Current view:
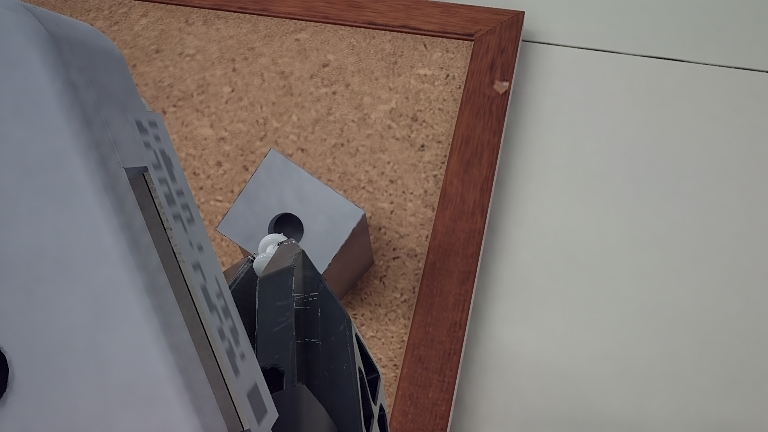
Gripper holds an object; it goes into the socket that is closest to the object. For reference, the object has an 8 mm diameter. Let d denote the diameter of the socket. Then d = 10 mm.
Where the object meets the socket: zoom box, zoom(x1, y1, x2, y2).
zoom(230, 180, 330, 280)
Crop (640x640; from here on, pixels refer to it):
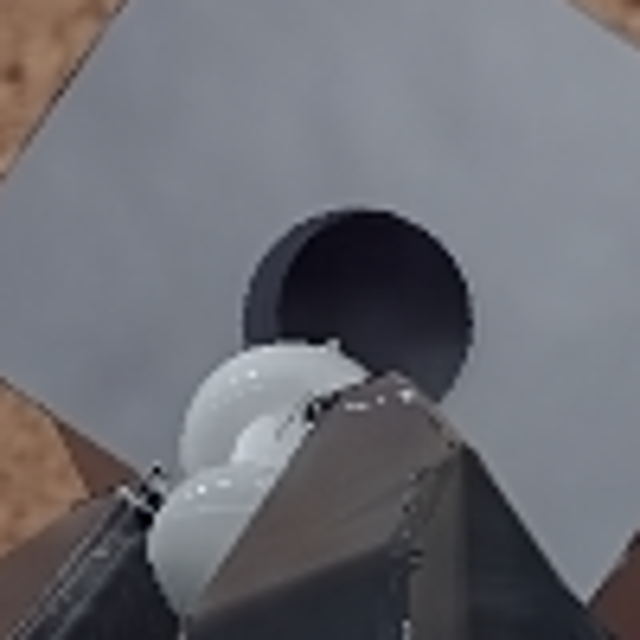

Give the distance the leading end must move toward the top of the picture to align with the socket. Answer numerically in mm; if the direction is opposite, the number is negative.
0

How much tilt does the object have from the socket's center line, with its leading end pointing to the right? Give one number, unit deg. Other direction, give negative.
2

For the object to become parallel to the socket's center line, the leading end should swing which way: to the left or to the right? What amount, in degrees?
2° left

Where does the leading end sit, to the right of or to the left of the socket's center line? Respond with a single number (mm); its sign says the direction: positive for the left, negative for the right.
-2

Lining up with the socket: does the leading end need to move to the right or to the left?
left

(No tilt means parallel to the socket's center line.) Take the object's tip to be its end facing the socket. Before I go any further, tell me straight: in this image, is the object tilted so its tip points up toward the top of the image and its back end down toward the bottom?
Yes

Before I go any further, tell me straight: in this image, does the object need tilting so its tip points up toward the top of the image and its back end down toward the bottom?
No
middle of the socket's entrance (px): [357, 322]
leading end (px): [335, 339]
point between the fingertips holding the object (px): [264, 495]
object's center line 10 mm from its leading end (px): [299, 430]
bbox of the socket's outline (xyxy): [242, 207, 472, 436]
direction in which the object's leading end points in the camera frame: [0.01, -0.31, 0.95]
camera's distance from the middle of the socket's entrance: 23.2 cm

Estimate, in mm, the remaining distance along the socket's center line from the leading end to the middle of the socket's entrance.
Can't tell exactly from nearly end-on: about 13 to 37 mm. A look from the side would help.
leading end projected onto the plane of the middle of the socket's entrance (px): [395, 322]
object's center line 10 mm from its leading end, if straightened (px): [309, 347]
